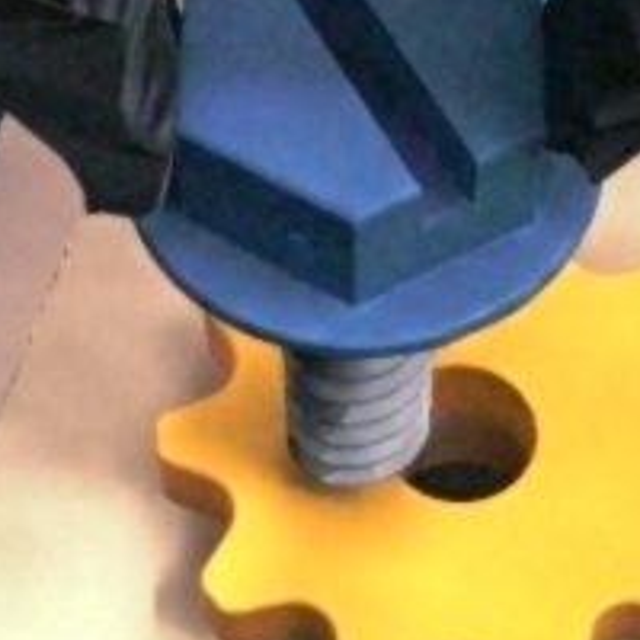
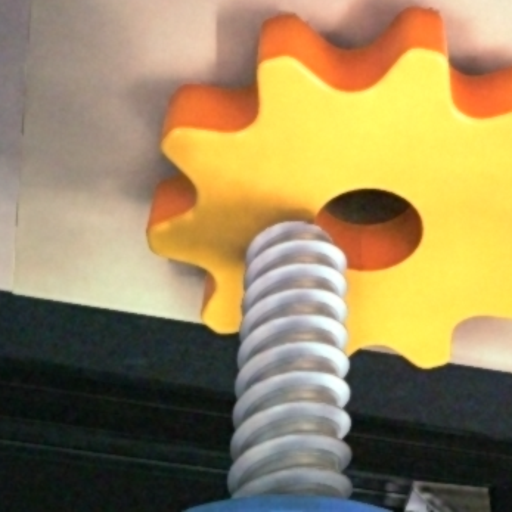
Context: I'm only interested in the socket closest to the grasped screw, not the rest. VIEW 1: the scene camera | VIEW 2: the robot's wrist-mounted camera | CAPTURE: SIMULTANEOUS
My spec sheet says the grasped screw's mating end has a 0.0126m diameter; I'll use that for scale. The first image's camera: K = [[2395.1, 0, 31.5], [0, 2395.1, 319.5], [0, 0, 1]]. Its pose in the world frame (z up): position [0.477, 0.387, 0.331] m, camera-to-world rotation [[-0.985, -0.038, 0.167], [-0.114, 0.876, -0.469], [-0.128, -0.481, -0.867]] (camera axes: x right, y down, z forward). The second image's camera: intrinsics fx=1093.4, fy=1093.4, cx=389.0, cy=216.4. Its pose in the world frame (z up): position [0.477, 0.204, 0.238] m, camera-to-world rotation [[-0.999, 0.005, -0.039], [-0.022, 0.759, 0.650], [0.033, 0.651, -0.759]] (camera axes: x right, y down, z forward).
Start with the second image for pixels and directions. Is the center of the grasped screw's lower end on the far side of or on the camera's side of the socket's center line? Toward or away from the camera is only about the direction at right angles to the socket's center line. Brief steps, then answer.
The second image: leading end at [291, 253], socket at [367, 232]
The first image: leading end at [350, 437], socket at [458, 432]
Let g be the gap along the axis, d the offset away from the second image's camera, and s the offset to the right in the second image
s ≈ -9.3 mm
In the second image it looks 2.4 mm out along the axis: 0.66 g + 0.75 d + 0.04 s = 2.4
In the first image it looks -1.0 mm out along the axis: 0.44 g - 0.9 d = -1.0
Solving: g = 1.9 mm, d = 2.0 mm
Final answer: Far side
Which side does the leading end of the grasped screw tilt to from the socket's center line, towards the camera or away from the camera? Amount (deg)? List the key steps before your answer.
Leading end at [291, 253]
30 mm back along its center line: [284, 454]
If it were straight, that would be at [280, 454]
The difference has a component of 0.1 px away from the camera
At about 6.13 px/mm, that's 0.1 / 6.13 = 0.0 mm
Its tail end leans asin(0.0 / 30) = 0° that way
Final answer: 0 degrees
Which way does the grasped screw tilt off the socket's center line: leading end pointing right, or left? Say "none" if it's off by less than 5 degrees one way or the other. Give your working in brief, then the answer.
Leading end at [291, 253]
30 mm back along its center line: [284, 454]
If it were straight, that would be at [280, 454]
The difference has a component of 3.9 px right
At about 9.96 px/mm, that's 3.9 / 9.96 = 0.4 mm
Its tail end leans asin(0.4 / 30) = 1° that way, so its leading end points left
Final answer: none
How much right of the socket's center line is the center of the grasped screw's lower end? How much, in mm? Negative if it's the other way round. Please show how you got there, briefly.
Leading end at [291, 253], socket at [367, 232]
Gap along the axis ≈ 1.8 mm
Pushed straight in, it lands at [291, 243]
Its miss has a component of 75.9 px left
Scale that way ≈ 8.18 px/mm
Offset = 75.9 / 8.18 = 9.3 mm
Final answer: -9.3
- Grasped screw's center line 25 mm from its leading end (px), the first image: [350, 298]
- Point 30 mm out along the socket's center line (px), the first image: [468, 261]
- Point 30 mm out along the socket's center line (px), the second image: [373, 427]
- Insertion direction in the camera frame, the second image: [-0.03, -0.65, 0.76]
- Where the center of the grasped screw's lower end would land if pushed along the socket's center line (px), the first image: [351, 446]
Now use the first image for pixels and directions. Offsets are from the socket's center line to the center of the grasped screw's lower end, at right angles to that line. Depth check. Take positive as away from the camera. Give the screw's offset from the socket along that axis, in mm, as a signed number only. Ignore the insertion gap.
-1.6
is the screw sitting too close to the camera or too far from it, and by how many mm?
too close to the camera, 1.6 mm
